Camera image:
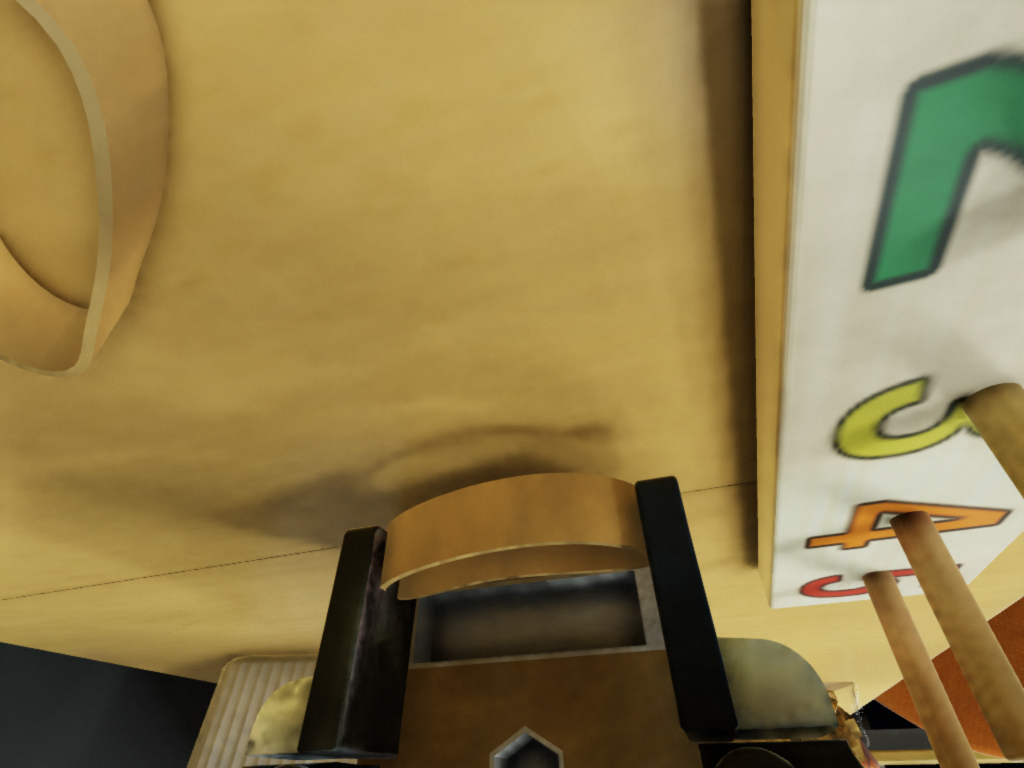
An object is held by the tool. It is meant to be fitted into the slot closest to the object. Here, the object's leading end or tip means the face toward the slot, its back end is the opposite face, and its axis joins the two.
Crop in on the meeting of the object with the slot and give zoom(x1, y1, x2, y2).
zoom(310, 228, 850, 768)
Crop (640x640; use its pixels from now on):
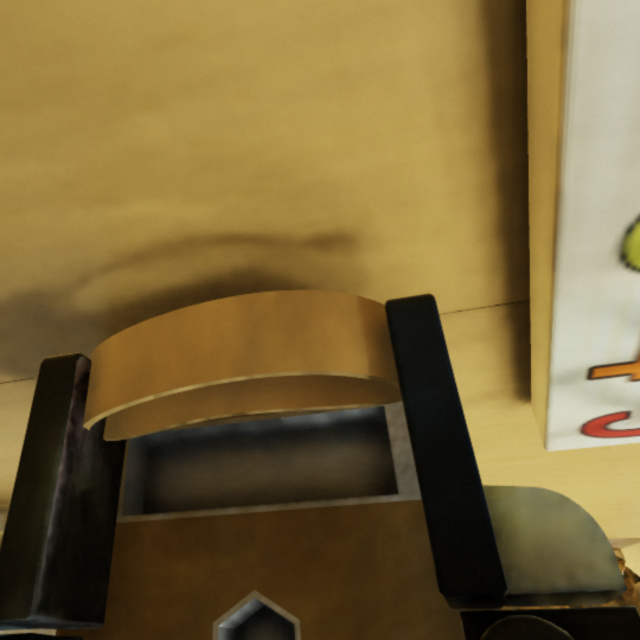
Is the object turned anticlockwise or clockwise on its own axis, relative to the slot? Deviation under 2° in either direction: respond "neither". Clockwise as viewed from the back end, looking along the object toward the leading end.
neither
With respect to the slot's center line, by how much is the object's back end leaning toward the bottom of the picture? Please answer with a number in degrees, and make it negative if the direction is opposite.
0
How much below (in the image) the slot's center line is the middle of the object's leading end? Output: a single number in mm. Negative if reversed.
-3.8
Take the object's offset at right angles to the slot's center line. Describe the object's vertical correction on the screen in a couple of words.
Move it down
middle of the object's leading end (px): x=246, y=385
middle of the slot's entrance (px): x=251, y=461
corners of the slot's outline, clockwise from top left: x=129, y=435, x=384, y=406, x=398, y=494, x=121, y=516
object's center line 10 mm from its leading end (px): x=227, y=363
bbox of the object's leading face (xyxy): [103, 325, 410, 442]
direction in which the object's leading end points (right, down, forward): [0.30, 0.60, 0.74]
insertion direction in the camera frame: [0.30, 0.60, 0.74]
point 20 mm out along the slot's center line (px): x=221, y=435
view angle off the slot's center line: 21°
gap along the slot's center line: 33.2 mm
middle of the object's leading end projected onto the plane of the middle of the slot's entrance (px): x=291, y=439
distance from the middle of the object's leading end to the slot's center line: 9.7 mm
